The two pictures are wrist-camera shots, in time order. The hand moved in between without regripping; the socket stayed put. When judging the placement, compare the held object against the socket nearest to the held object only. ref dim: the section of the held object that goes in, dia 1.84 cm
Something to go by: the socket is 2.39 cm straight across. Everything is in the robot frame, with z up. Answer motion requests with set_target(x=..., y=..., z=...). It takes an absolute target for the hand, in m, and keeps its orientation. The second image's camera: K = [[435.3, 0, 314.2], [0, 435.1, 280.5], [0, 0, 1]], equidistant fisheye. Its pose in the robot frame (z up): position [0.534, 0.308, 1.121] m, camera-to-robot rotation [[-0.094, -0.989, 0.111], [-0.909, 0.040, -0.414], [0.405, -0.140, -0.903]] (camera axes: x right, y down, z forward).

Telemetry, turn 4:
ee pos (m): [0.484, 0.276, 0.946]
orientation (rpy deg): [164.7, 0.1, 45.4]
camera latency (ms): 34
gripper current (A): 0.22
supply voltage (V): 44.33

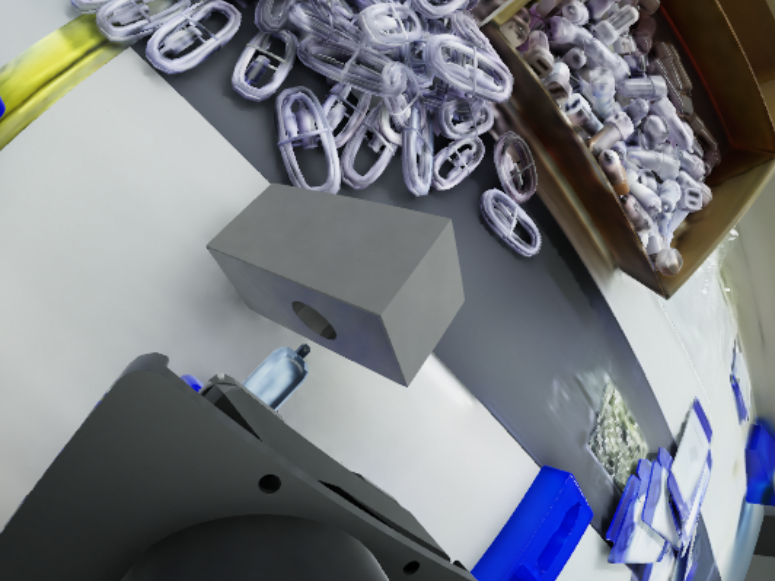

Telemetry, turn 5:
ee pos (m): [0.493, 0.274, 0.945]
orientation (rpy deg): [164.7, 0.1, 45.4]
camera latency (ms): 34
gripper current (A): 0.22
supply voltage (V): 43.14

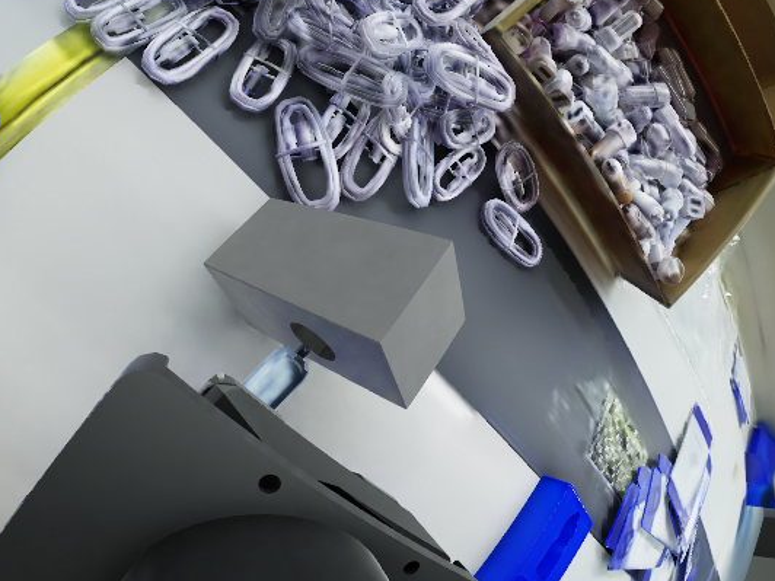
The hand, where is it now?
[0.493, 0.274, 0.945]
